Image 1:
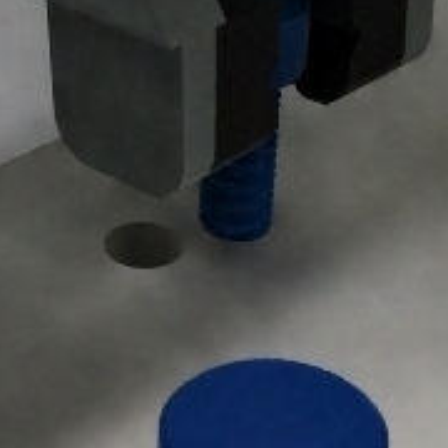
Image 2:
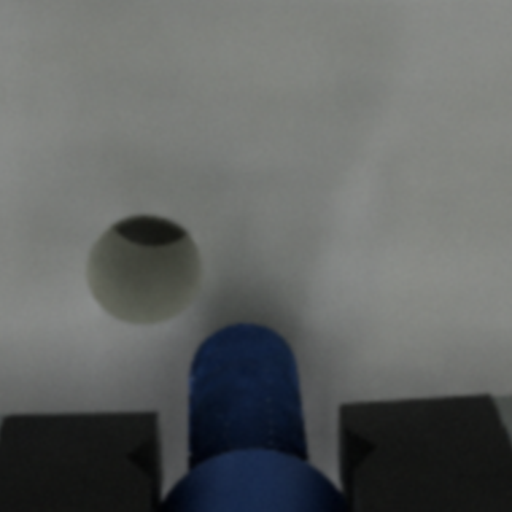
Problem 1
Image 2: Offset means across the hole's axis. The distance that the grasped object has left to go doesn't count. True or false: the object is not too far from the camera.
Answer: False
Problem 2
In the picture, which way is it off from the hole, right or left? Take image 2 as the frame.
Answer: right
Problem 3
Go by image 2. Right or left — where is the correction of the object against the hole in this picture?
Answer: Left
